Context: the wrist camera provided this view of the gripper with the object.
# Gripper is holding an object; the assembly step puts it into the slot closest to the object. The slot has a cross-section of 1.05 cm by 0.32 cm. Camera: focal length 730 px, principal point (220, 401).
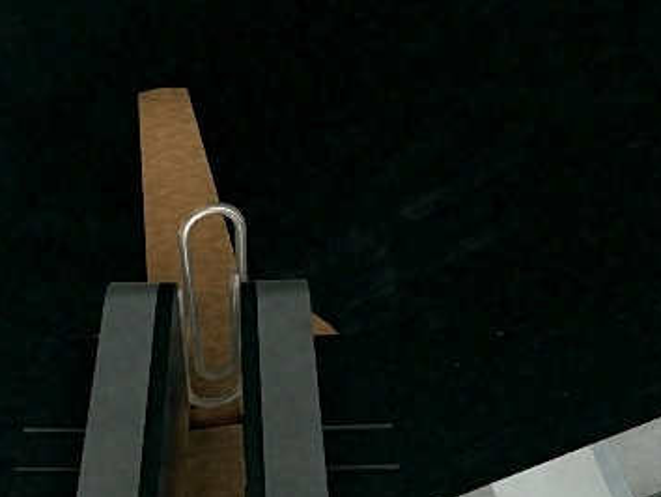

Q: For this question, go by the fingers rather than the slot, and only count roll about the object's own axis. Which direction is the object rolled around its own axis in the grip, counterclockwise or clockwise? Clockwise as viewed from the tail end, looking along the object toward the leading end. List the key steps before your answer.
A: Across its leading end, its midline runs from (192, 410) to (242, 399)
Square in the fingers, that would run from (191, 405) to (243, 404)
So it's rolled about 16° counterclockwise
Answer: counterclockwise
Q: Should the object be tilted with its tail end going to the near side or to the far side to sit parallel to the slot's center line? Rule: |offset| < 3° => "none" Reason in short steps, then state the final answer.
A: If it were straight, the object would be seen about 28° from end-on
It's seen about 40° from end-on
Its tail end leans 40 - 28 = 12° to the far side, so its leading end points to the near side
Answer: near side
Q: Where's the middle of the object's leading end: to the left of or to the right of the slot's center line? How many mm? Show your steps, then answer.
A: Leading end at (217, 405), slot at (216, 416)
Gap along the axis ≈ 8.5 mm
Pushed straight in, it lands at (217, 434)
Its miss has a component of 0.7 px right
Scale that way ≈ 7.4 px/mm
Offset = 0.7 / 7.4 = 0.1 mm
Answer: right, 0.1 mm
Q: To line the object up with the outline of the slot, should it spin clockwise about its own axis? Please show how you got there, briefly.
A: Across its leading end, its midline runs from (192, 410) to (242, 399)
Matched to the slot, that would run from (191, 408) to (242, 401)
So it's rolled about 7° counterclockwise
Answer: yes
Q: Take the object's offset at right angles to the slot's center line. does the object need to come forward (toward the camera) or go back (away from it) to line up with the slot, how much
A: back, 2.8 mm
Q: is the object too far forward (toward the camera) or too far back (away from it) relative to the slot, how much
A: too far forward, 2.8 mm
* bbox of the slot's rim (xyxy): [178, 402, 255, 430]
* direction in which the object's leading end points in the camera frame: [0.03, 0.64, 0.76]
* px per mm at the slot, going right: 7.3
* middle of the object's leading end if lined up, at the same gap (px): (216, 385)
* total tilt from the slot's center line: 12°
